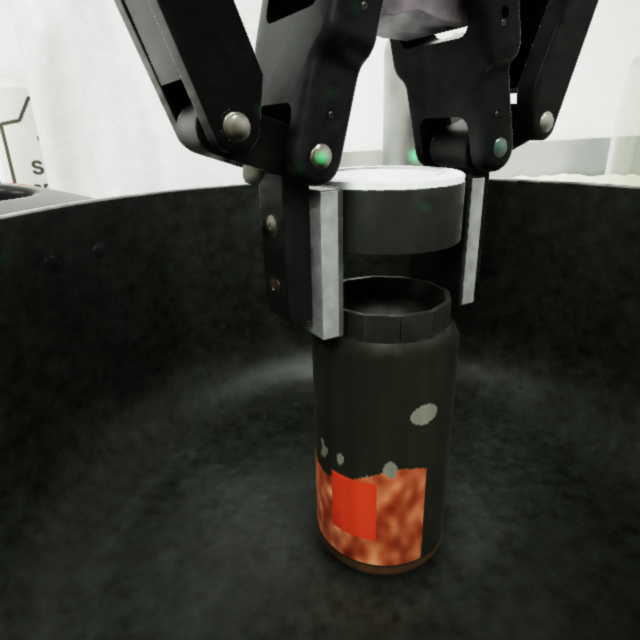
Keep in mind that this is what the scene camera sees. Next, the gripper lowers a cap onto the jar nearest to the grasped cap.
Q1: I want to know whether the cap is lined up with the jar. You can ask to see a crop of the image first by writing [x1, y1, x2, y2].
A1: [270, 180, 540, 450]
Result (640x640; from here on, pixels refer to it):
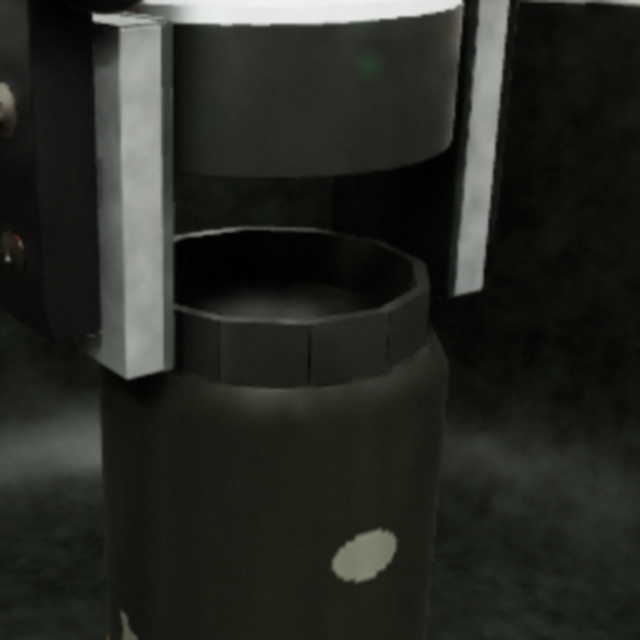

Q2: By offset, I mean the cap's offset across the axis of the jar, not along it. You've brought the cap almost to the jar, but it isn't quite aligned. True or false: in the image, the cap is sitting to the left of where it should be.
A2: True

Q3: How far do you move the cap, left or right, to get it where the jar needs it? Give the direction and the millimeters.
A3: 1.4 mm right

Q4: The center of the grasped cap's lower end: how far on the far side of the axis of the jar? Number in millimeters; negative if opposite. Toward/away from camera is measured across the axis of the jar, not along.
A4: +4.1

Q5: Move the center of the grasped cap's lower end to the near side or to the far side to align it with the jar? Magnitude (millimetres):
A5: 4.1 mm to the near side

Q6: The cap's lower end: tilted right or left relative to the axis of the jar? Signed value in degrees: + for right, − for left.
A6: -0.1
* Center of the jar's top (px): [273, 269]
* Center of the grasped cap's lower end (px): [264, 135]

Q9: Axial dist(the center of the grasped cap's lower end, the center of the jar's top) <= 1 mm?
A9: No
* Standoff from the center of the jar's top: 14.8 mm
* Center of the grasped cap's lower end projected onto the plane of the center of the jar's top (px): [261, 258]
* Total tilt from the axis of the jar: 0.3 degrees
